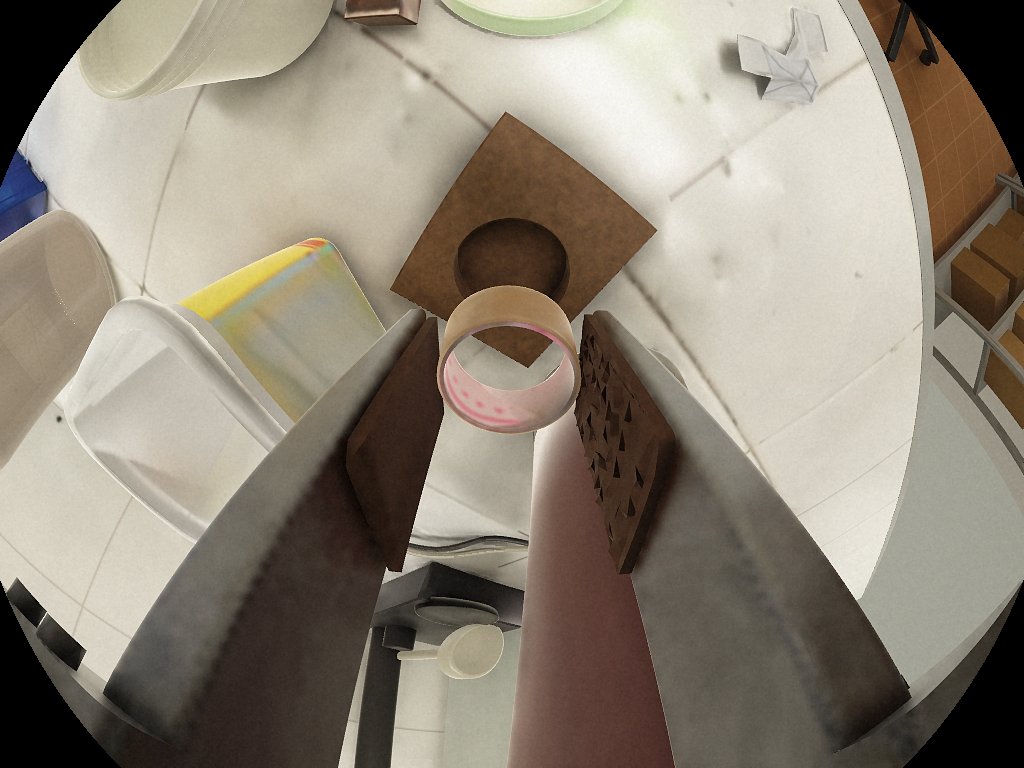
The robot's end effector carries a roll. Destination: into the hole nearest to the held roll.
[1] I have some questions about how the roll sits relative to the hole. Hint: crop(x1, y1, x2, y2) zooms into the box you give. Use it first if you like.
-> crop(350, 200, 630, 480)
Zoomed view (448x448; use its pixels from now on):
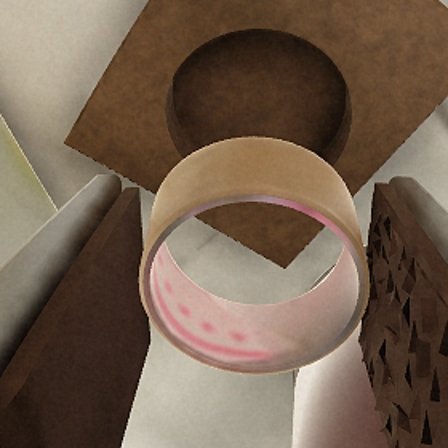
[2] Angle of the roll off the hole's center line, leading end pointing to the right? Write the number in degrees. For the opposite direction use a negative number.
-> -1
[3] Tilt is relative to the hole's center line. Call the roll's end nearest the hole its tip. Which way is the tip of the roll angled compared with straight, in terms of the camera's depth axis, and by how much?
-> Away from the camera, 4°
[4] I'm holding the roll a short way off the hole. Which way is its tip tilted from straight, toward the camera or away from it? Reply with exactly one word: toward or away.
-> away
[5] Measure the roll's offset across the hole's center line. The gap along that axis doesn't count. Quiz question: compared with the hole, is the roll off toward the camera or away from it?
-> Away from it
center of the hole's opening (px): [257, 119]
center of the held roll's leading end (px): [253, 232]
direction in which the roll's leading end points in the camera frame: [0.00, -0.60, 0.80]
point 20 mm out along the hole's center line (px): [256, 166]
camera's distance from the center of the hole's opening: 12.1 cm
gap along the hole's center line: 33 mm
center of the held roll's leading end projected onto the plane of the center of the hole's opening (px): [256, 138]
